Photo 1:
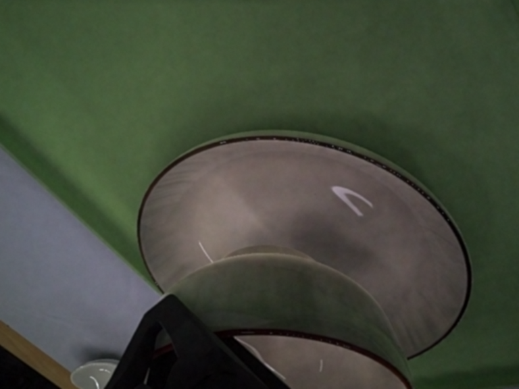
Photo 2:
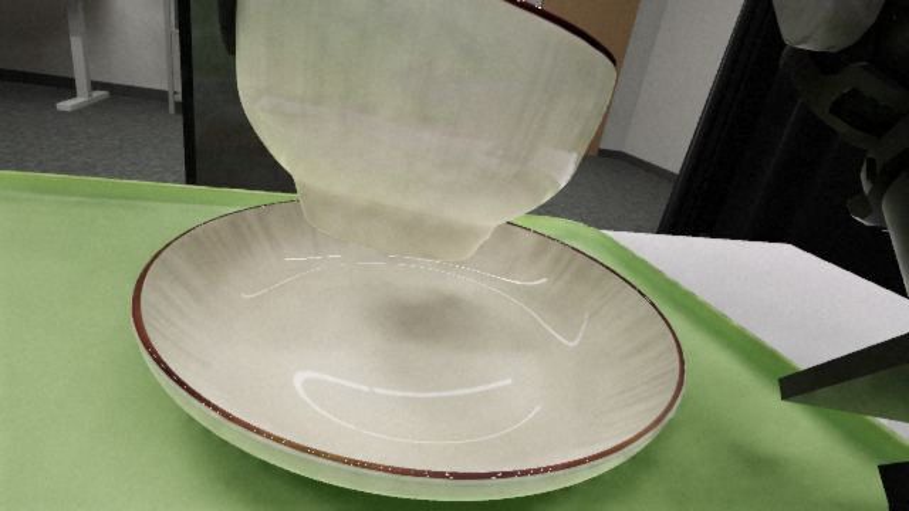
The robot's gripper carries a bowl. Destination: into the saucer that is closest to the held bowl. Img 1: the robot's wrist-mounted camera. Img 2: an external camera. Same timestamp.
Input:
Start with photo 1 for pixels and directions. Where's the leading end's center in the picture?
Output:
[269, 282]

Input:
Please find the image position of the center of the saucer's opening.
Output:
[291, 277]

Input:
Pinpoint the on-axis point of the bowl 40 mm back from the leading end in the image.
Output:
[265, 354]

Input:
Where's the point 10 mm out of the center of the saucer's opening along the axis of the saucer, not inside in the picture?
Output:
[288, 292]

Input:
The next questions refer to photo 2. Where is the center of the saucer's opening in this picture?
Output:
[426, 276]

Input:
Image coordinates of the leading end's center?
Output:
[390, 233]

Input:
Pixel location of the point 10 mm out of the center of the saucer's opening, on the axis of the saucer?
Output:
[430, 251]

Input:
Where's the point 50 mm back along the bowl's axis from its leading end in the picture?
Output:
[424, 84]

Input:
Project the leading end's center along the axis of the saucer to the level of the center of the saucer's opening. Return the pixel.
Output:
[385, 274]

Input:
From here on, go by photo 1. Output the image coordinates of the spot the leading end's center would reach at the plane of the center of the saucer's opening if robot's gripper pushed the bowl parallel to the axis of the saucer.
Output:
[276, 259]

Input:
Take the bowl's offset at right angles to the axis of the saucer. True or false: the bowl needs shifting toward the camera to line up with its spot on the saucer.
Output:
False

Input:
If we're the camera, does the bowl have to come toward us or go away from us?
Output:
away from us

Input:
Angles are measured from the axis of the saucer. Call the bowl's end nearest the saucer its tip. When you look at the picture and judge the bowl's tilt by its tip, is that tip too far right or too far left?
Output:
The tip is too far left.

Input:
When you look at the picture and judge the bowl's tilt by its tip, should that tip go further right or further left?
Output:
The tip should go further right.

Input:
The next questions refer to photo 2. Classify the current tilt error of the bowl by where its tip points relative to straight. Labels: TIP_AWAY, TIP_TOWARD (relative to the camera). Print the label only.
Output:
TIP_TOWARD

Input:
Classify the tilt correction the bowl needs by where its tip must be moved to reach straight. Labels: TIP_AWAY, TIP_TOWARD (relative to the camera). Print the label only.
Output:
TIP_AWAY
